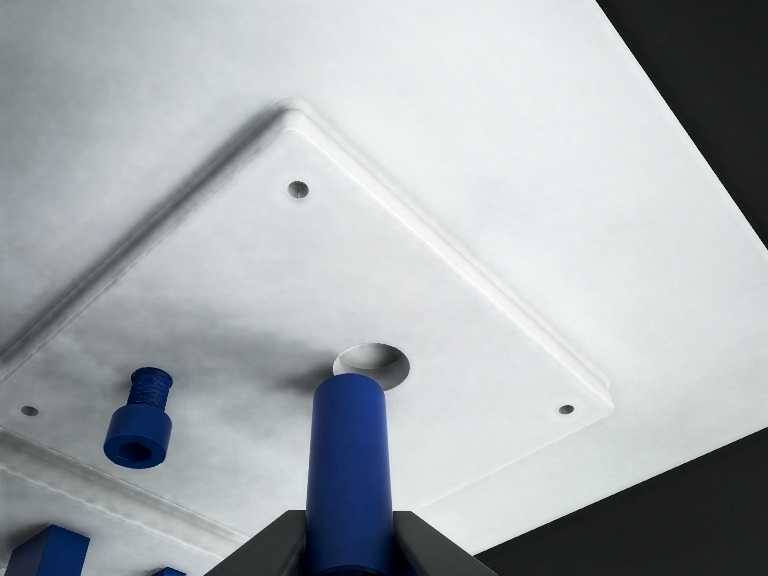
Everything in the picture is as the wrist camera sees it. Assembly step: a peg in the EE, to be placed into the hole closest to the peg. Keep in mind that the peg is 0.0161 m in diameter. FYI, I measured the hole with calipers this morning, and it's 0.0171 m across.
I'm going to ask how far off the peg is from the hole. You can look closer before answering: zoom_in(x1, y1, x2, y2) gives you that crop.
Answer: zoom_in(150, 216, 510, 576)
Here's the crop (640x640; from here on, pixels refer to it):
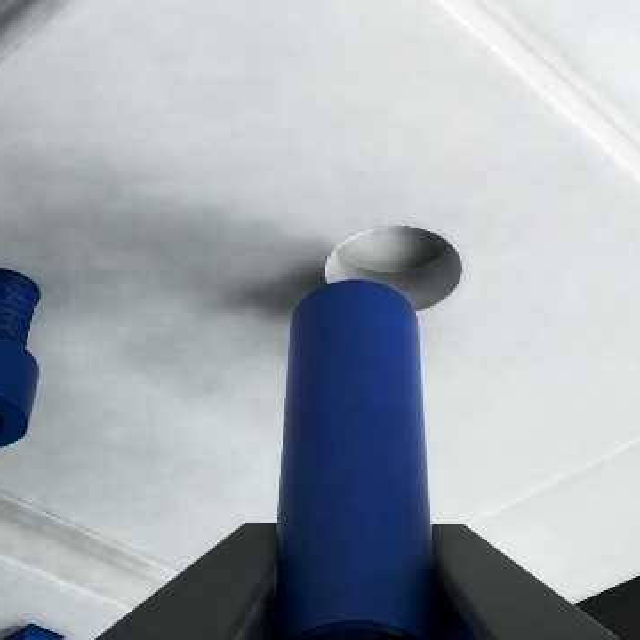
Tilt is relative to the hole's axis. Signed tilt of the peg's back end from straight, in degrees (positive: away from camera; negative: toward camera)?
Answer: -11°
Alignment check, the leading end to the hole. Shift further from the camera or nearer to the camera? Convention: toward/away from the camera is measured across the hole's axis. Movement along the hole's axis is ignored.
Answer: Nearer
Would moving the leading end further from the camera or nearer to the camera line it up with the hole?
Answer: Nearer
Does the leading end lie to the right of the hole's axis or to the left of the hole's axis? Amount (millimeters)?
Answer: Left, 5.1 mm
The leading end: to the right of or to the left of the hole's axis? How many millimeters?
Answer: Left, 5.1 mm
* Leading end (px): (354,327)
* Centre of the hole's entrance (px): (393,272)
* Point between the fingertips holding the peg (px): (368,552)
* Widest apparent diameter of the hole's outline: 135 px
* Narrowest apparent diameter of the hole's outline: 88 px
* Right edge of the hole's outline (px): (461,270)
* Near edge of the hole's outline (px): (393,226)
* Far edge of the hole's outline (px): (394,315)
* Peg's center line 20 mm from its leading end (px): (354,446)
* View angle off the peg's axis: 41°
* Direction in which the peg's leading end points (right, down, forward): [-0.04, -0.53, 0.84]
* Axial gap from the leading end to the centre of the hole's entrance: 6.5 mm
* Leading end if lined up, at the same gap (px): (395,312)
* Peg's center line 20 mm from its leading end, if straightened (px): (356,467)
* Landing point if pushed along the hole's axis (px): (354,287)
